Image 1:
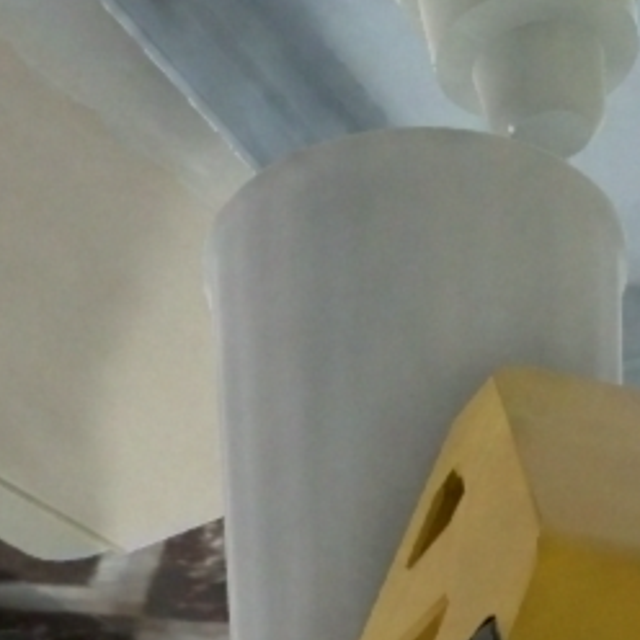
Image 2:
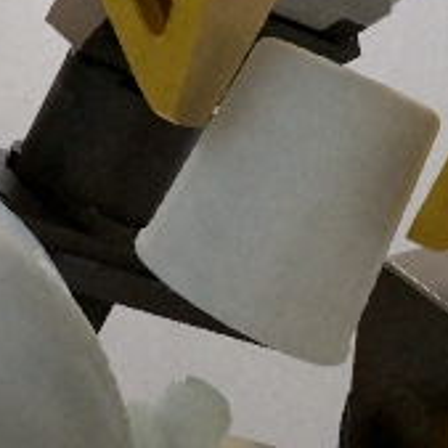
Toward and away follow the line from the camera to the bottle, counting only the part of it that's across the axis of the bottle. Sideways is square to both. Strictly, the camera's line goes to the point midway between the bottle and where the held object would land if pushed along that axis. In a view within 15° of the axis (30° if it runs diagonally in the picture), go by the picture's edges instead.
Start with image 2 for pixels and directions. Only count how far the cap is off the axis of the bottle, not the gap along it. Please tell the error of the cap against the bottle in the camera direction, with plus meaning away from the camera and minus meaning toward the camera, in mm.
+8.8 mm

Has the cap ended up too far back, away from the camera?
Yes

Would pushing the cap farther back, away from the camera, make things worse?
Yes

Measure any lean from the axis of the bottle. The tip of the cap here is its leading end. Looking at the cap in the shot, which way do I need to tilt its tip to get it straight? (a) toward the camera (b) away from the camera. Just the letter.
b

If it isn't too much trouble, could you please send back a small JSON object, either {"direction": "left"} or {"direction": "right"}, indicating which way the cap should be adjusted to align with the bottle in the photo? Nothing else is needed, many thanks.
{"direction": "right"}

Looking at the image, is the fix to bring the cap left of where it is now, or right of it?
The fix is to bring it right.
